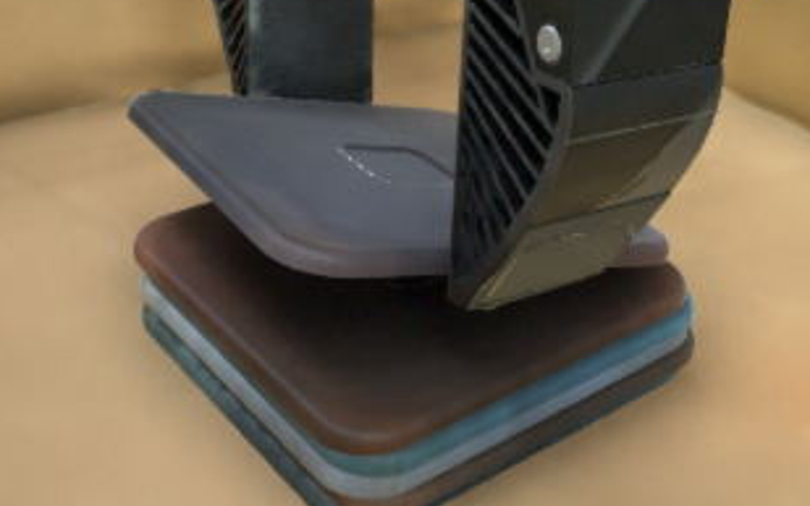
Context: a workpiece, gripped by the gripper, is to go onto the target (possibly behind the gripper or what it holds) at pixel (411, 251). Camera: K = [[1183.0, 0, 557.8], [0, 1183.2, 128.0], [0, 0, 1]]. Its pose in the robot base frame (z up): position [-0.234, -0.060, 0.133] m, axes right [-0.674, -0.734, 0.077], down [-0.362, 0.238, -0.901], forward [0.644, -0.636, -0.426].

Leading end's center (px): [396, 181]
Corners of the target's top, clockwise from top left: [113, 225], [449, 125], [709, 278], [350, 453]
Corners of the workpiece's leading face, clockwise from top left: [112, 102], [458, 122], [690, 264], [292, 280]
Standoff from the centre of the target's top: 11.9 mm
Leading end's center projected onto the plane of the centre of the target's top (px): [394, 240]
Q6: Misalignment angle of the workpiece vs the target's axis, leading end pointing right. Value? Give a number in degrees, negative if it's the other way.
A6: -10.9
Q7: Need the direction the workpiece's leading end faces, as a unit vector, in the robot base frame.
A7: [-0.03, 0.26, -0.97]
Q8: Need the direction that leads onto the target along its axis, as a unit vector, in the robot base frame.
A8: [0.00, 0.00, -1.00]
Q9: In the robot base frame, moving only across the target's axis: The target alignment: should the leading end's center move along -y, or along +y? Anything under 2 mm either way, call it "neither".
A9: neither
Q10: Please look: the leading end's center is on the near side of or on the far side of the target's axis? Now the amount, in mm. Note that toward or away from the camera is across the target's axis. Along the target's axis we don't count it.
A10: Far side, 3.7 mm
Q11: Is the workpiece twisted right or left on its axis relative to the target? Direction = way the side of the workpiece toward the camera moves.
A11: Left
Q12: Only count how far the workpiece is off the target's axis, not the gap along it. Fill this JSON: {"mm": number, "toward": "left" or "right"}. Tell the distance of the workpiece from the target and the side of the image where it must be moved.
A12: {"mm": 2.9, "toward": "right"}
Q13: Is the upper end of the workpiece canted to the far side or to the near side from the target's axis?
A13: Far side
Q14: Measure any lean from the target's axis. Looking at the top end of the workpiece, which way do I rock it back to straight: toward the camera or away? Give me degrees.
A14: Toward the camera, 10.5°
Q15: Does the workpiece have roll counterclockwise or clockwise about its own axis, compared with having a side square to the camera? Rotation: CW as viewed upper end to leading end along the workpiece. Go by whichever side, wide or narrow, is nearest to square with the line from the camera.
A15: Counterclockwise
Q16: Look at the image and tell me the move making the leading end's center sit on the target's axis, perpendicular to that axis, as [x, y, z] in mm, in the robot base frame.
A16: [-4.7, -0.1, 0.0]
